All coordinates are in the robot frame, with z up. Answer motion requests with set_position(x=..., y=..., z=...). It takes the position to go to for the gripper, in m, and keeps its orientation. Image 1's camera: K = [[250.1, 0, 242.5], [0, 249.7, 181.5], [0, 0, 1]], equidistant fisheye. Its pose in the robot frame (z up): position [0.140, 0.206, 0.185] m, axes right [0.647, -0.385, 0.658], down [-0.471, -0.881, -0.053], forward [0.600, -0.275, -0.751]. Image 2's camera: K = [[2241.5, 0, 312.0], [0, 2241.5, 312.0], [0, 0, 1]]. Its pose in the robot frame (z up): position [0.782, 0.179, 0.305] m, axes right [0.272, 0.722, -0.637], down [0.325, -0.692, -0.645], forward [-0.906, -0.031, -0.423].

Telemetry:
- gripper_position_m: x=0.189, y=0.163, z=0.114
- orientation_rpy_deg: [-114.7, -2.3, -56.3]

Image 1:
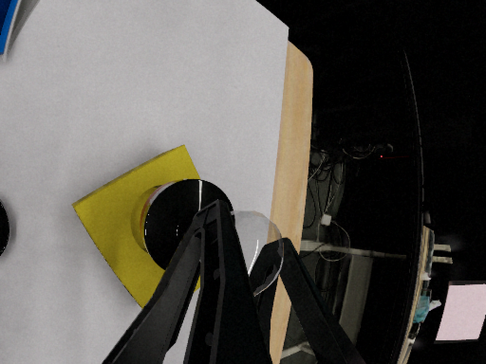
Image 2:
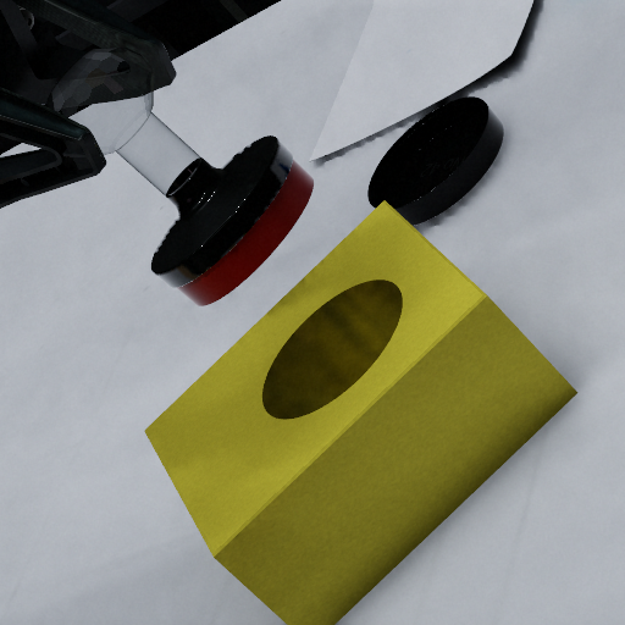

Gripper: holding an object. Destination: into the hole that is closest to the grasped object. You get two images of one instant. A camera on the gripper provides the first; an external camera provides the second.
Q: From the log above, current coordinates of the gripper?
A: x=0.189, y=0.163, z=0.114
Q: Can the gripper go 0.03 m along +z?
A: set_position(x=0.189, y=0.163, z=0.144)
